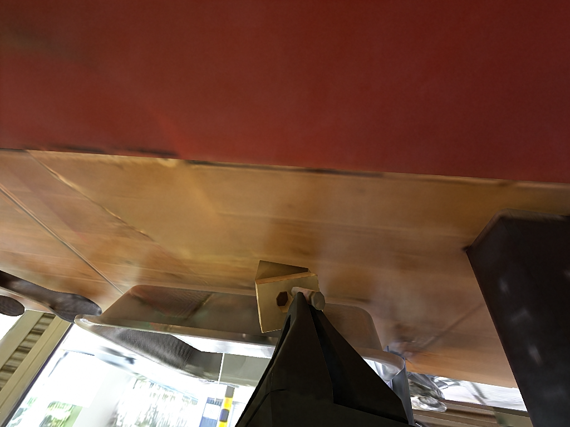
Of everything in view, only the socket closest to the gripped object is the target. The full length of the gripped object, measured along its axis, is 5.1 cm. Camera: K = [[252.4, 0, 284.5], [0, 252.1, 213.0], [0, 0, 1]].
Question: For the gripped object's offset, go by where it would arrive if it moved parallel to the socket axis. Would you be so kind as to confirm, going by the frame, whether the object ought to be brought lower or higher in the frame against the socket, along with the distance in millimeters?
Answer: Lower, 6.7 mm
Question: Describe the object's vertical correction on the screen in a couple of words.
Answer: Move it down
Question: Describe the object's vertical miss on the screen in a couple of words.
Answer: Too far up
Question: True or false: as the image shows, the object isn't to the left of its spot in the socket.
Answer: True
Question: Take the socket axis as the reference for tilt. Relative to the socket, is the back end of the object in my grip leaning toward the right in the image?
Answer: Yes
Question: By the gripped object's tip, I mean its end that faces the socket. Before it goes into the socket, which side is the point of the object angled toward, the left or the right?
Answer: It's angled toward the left.
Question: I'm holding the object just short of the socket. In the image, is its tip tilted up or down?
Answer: Down
